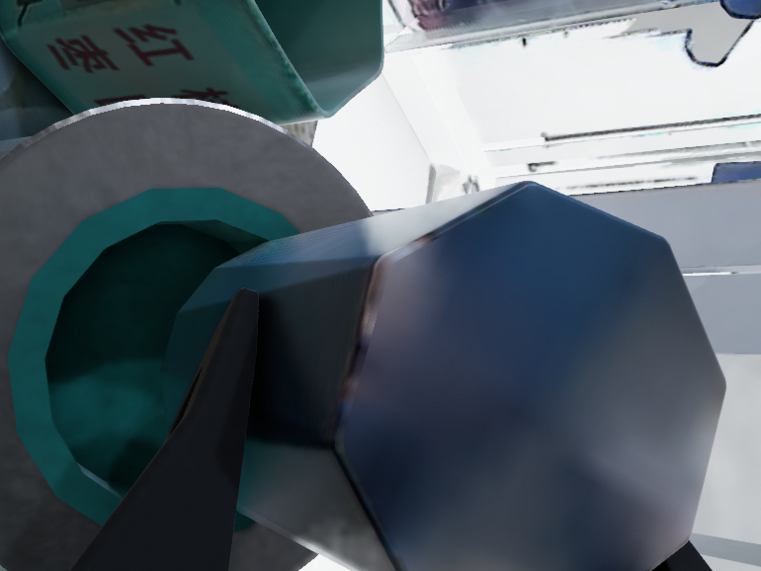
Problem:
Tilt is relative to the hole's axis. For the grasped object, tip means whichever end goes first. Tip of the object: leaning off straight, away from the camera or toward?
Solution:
Away
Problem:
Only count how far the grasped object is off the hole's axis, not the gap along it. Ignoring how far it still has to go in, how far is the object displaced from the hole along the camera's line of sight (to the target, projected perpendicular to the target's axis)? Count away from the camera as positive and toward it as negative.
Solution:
+26 mm
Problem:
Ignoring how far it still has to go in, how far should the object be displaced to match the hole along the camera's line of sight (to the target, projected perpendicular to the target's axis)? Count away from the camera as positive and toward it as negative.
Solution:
-26 mm
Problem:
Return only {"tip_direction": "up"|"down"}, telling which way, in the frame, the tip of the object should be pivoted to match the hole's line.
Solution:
{"tip_direction": "up"}
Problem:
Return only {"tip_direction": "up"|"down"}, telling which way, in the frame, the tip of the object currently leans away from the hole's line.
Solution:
{"tip_direction": "down"}
